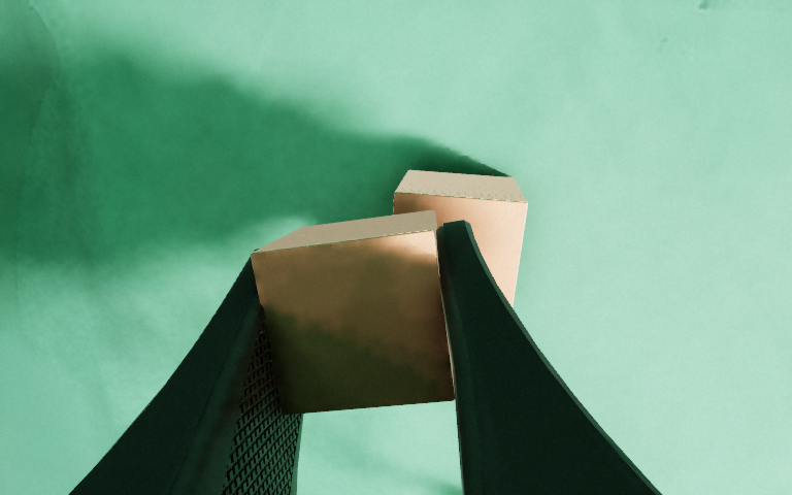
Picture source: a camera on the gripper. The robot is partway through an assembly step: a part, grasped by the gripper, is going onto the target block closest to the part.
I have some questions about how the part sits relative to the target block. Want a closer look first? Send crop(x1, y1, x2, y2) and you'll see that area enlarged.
crop(210, 25, 680, 495)
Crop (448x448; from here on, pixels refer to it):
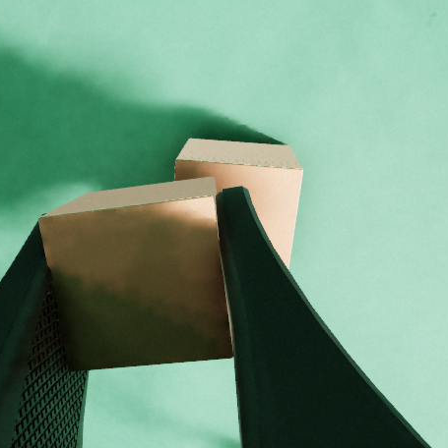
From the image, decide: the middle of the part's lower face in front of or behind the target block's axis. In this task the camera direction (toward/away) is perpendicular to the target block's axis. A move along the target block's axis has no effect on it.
behind
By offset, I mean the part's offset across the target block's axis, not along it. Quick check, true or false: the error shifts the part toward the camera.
False
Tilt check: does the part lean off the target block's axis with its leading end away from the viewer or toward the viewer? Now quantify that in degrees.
9° away
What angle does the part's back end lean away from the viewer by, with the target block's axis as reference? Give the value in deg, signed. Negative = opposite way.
-9
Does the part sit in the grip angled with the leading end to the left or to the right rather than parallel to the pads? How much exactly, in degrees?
0°
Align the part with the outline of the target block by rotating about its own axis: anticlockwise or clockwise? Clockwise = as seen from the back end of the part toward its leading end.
clockwise
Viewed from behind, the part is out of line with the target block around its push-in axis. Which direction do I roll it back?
Clockwise
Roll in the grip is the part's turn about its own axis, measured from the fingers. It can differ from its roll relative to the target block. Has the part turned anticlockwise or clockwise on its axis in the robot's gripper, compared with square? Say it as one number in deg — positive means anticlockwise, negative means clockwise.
-1
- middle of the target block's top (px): [232, 221]
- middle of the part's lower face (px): [158, 245]
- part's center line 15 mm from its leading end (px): [149, 264]
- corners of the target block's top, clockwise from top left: [174, 158], [304, 168], [287, 280], [169, 268]
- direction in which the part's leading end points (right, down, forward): [0.09, -0.19, 0.98]
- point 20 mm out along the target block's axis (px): [231, 255]
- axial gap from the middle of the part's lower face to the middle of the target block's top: 0.0090 m
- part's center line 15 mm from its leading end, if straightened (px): [146, 273]
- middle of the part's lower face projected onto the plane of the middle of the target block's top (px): [164, 231]
